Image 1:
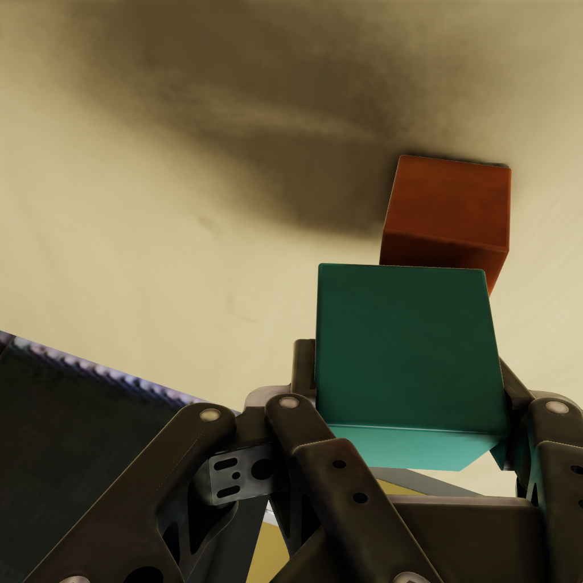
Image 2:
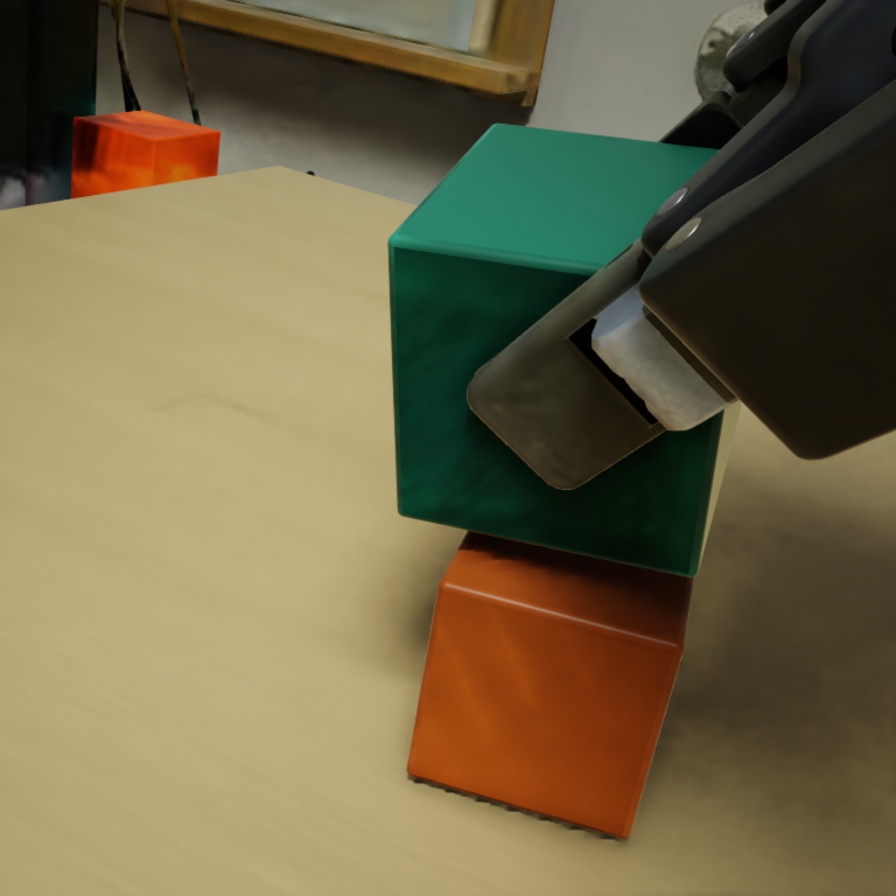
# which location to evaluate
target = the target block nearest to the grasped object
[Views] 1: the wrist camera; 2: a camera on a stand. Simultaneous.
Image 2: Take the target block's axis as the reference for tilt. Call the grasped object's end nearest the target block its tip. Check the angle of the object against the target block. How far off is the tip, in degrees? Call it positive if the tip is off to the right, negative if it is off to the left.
+6°
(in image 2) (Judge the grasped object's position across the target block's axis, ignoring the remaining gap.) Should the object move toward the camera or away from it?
toward
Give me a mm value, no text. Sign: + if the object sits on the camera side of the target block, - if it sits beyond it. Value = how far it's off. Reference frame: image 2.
-13.6
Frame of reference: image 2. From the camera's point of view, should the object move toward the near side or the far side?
Toward the near side.
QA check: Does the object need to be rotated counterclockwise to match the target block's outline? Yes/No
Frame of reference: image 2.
Yes
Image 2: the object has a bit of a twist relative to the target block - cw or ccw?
cw
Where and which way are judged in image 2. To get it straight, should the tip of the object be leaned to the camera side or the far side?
Lean it 11° to the camera side.
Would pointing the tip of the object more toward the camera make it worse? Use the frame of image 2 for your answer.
No
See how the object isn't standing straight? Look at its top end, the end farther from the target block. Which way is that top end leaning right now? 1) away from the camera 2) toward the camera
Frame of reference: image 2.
2
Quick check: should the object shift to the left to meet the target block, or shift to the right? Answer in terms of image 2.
It should shift to the right.
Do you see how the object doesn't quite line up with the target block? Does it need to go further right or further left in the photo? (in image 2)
It needs to go further right.
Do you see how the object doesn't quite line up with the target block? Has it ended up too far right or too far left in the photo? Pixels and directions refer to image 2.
It's ended up too far left.
